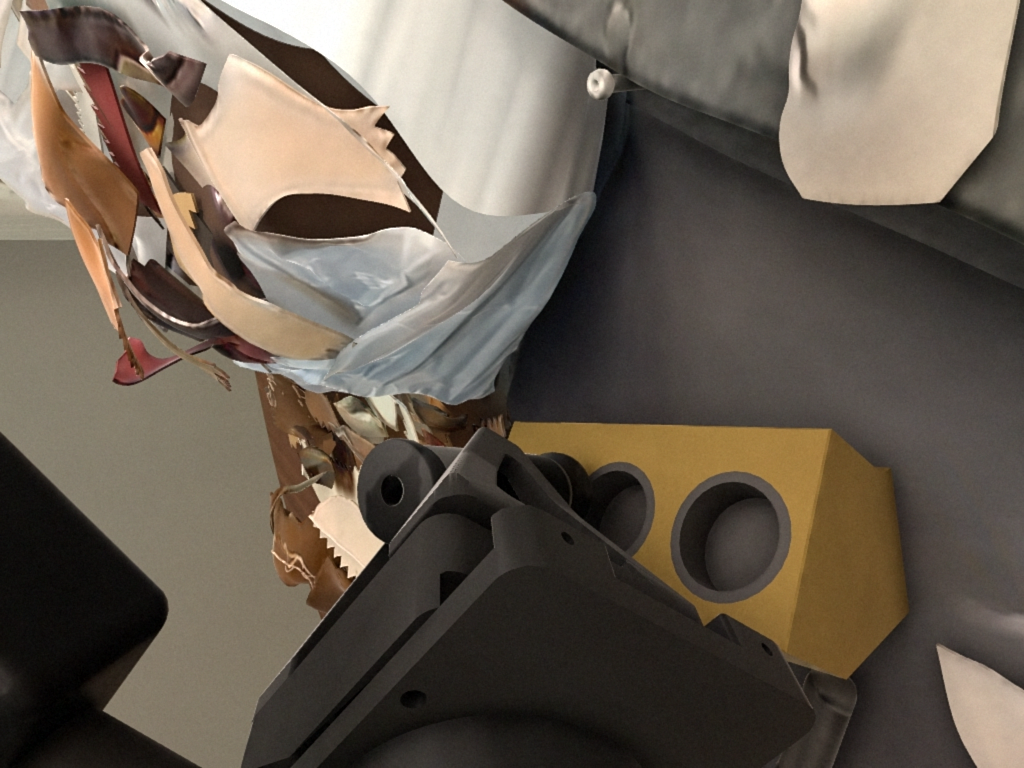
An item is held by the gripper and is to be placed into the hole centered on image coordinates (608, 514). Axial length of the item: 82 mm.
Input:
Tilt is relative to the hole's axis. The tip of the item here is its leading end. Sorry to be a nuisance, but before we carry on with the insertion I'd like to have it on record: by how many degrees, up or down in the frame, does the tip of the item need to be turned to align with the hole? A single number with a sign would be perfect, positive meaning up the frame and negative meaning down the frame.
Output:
-13°
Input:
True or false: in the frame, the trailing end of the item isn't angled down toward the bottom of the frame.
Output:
False
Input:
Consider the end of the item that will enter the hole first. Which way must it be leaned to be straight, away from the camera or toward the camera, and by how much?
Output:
Toward the camera, 20°
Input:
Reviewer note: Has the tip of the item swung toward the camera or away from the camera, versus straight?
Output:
The tip has swung 20° away from the camera.
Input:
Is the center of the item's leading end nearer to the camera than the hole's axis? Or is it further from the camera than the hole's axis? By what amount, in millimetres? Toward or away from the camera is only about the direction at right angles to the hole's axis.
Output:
further, 19 mm
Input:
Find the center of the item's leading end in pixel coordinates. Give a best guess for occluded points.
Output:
(559, 494)
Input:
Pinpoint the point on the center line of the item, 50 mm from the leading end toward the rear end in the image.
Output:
(470, 492)
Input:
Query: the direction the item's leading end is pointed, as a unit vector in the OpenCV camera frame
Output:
[0.58, 0.14, 0.80]
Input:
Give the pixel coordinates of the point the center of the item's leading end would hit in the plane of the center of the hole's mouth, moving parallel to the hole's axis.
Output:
(571, 500)
